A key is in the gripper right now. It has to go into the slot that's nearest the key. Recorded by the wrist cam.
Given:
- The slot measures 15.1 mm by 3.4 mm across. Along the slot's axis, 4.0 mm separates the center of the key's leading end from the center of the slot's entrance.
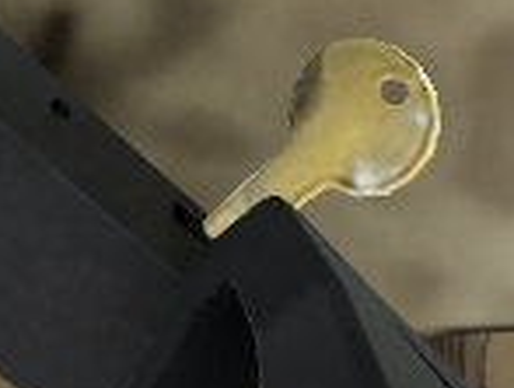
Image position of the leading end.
(217, 243)
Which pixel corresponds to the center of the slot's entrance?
(213, 242)
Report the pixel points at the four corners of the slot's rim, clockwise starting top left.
(175, 199), (254, 268), (250, 284), (169, 215)
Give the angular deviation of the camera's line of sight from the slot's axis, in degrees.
55°
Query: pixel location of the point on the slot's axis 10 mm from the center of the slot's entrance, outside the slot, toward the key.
(265, 206)
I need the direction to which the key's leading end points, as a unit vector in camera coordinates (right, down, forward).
[-0.71, 0.65, 0.27]
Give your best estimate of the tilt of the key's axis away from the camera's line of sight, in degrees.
65°
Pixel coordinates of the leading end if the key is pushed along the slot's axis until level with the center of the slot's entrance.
(196, 257)
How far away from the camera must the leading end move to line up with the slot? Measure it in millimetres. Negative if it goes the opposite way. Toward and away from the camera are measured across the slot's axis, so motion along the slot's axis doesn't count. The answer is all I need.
5
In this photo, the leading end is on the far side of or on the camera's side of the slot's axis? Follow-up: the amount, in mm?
camera's side, 5 mm
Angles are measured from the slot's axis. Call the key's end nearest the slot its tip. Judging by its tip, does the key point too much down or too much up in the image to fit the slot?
down
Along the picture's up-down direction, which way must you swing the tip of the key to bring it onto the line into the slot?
Upward
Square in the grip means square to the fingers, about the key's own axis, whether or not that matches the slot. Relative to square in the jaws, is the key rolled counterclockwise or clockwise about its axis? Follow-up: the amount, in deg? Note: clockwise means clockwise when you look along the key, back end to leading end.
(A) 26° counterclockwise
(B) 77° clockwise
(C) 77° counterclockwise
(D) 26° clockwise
D
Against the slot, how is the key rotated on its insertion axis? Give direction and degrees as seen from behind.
Clockwise 19°
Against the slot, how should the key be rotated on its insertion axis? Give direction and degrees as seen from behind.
Anticlockwise 19°
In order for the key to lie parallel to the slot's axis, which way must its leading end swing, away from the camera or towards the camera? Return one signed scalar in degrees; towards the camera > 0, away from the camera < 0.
-9
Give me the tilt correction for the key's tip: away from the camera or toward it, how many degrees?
Away from the camera, 9°
